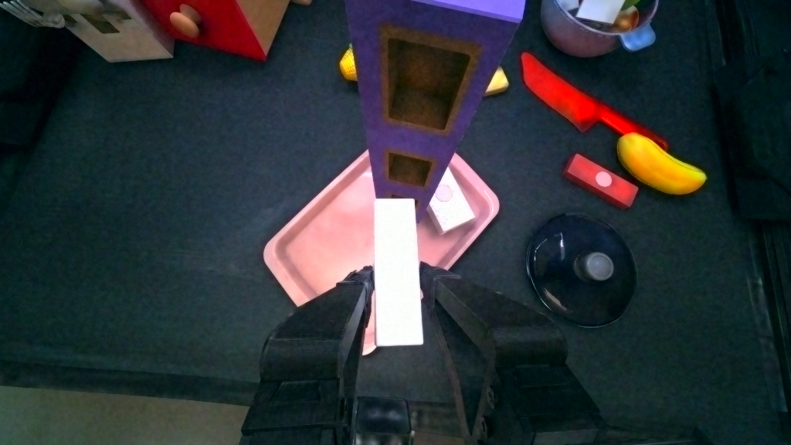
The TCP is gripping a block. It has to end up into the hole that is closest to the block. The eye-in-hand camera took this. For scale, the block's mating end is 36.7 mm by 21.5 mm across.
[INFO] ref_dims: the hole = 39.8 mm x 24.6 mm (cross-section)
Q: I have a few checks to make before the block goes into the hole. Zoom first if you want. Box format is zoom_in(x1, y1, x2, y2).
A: zoom_in(240, 80, 560, 400)
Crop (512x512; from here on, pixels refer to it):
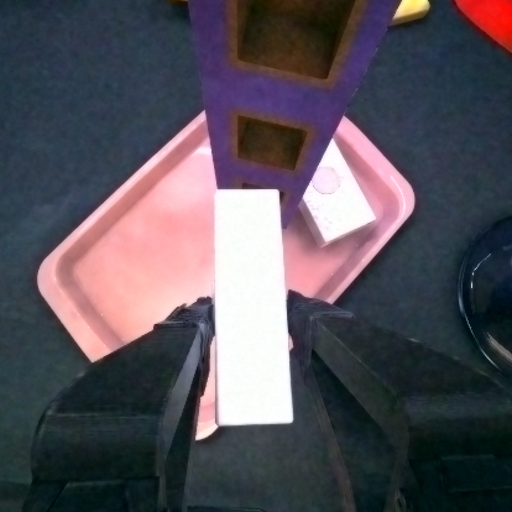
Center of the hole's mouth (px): (268, 146)
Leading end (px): (244, 210)
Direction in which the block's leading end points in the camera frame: [-0.03, -0.94, 0.35]
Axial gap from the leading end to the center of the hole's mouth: 27.4 mm
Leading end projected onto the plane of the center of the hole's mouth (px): (261, 142)
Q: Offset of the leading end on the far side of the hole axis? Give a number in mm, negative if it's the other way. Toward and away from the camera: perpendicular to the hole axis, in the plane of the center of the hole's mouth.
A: -1.9
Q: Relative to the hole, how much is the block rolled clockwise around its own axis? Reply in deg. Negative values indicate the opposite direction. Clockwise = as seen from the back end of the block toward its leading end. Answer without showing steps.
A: +0.8
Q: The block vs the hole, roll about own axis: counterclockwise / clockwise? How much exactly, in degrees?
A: 0.8 degrees clockwise
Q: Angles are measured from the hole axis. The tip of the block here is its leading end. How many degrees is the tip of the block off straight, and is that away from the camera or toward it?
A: 9.2°, away from the camera
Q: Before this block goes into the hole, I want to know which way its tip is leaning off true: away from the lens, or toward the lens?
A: Away from the lens
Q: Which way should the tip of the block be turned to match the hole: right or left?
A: Right
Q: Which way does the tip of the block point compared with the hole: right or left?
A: Left
